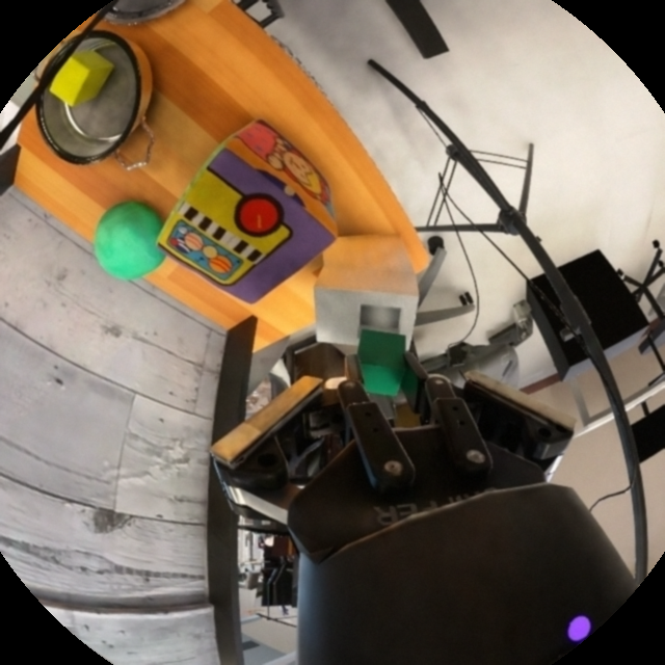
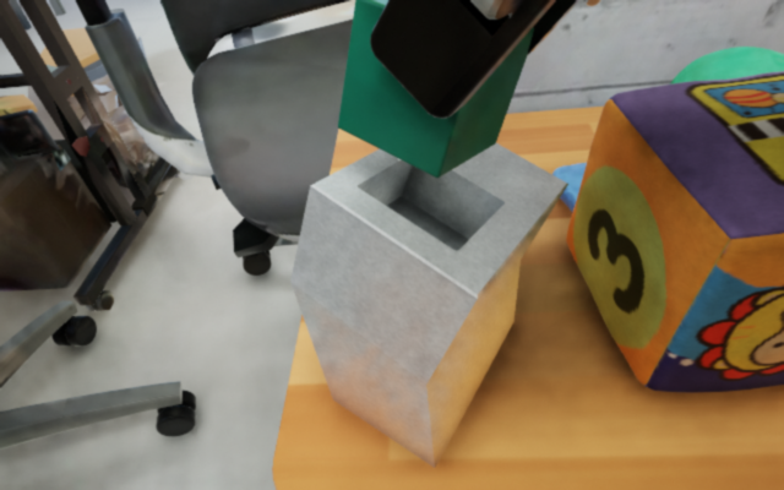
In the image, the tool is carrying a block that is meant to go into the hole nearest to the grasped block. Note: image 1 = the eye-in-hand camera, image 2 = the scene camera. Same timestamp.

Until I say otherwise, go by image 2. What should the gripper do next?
Tilt the block's rear end 5.9° right and 2.9° closer to the camera, pivoting on its leading end. Twist it 3.0° counterclockwise, as seen from its rear end. Move the block 9.1 mm right. Then guide it straight in.
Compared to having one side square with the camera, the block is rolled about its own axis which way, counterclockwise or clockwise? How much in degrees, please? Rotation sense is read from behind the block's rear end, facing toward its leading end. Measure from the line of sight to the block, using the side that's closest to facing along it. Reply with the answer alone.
Clockwise, 27.7°
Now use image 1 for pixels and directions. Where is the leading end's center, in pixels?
x=381, y=346
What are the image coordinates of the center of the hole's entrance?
x=379, y=323
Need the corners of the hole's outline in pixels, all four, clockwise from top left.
x=358, y=303, x=403, y=308, x=398, y=342, x=356, y=338
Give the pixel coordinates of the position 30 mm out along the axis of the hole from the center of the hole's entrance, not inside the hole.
x=377, y=352
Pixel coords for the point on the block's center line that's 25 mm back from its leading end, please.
x=378, y=375
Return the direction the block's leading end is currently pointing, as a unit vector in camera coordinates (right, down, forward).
[0.19, -0.69, 0.69]
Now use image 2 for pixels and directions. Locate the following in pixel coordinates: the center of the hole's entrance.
x=435, y=194
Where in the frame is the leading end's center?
x=419, y=136
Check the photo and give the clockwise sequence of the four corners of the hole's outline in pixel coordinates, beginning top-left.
x=356, y=186, x=417, y=149, x=505, y=202, x=456, y=251
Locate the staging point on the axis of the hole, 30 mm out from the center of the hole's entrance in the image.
x=478, y=90
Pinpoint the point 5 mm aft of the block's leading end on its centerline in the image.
x=424, y=117
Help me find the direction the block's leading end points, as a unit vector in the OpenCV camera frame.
[-0.19, 0.78, 0.60]
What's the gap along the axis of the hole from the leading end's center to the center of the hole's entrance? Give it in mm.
13.9 mm
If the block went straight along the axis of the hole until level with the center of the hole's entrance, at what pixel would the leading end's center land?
x=403, y=181
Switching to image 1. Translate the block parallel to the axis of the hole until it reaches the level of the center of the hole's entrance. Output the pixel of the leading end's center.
x=381, y=334
